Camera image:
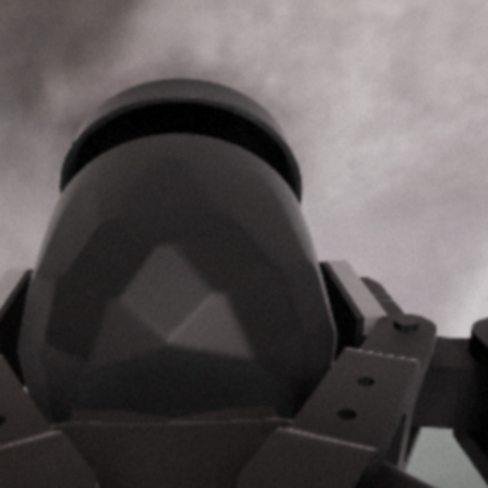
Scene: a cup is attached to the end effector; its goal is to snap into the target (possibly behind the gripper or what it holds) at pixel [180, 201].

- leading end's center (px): (177, 257)
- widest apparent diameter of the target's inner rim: 230 px
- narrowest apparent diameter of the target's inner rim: 173 px
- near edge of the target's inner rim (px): (184, 102)
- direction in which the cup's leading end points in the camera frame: [0.00, -0.38, 0.92]
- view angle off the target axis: 41.5 deg
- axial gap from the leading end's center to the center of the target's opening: 35 mm
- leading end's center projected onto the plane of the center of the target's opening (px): (180, 180)

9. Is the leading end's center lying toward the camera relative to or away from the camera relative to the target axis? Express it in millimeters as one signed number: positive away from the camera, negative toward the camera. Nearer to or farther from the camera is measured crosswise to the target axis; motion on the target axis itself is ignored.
-9

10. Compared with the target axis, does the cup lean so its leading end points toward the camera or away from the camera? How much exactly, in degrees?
15.3 deg away

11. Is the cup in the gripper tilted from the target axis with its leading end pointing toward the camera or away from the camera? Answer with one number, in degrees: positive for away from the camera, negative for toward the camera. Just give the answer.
15.3
